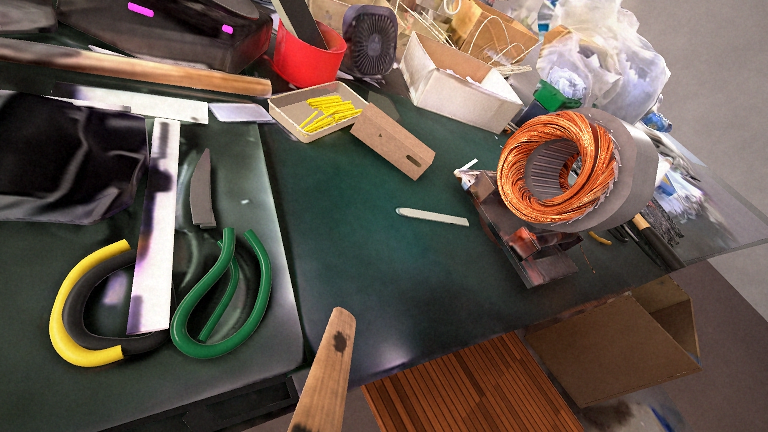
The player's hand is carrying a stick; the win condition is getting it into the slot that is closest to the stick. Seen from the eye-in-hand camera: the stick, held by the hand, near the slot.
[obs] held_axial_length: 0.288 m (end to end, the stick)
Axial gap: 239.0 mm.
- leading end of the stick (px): (346, 311)
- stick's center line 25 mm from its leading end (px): (341, 330)
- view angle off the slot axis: 32 degrees
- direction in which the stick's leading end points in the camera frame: [0.03, -0.28, 0.96]
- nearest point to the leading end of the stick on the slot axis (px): (345, 303)
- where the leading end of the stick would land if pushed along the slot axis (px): (412, 168)
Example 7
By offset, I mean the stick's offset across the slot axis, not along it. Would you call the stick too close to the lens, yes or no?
No
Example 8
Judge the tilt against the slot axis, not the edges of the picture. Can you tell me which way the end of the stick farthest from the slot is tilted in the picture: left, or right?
Right
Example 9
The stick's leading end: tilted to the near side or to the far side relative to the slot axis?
far side
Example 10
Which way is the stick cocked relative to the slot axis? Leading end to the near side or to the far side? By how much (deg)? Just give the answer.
far side, 28 degrees
